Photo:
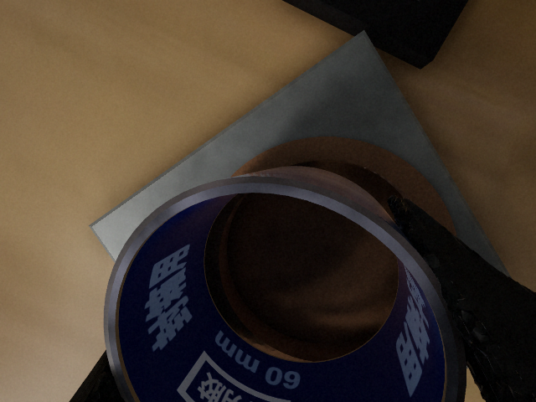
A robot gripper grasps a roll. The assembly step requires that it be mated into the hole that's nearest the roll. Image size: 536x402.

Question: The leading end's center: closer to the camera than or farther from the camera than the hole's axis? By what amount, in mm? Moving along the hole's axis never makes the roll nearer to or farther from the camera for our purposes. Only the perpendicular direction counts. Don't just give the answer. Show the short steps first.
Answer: Leading end at (294, 272), hole at (321, 267)
Gap along the axis ≈ 4.1 mm
Pushed straight in, it lands at (294, 268)
Its miss has a component of 2.6 px farther from the camera
Scale that way ≈ 2.35 px/mm
Offset = 2.6 / 2.35 = 1.1 mm
So: 1.1 mm farther
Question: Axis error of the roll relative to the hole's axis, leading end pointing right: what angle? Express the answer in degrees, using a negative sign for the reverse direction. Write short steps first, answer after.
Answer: Leading end at (294, 272)
50 mm back along its center line: (263, 351)
If it were straight, that would be at (283, 356)
The difference has a component of 20.0 px left
At about 4.23 px/mm, that's 20.0 / 4.23 = 4.7 mm
Its back end leans asin(4.7 / 50) = 5° that way, so its leading end points right
So: 5
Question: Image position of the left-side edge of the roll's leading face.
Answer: (197, 263)
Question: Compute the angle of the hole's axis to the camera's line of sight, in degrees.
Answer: 22
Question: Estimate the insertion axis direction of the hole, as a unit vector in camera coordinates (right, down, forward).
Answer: [0.14, -0.17, 0.98]
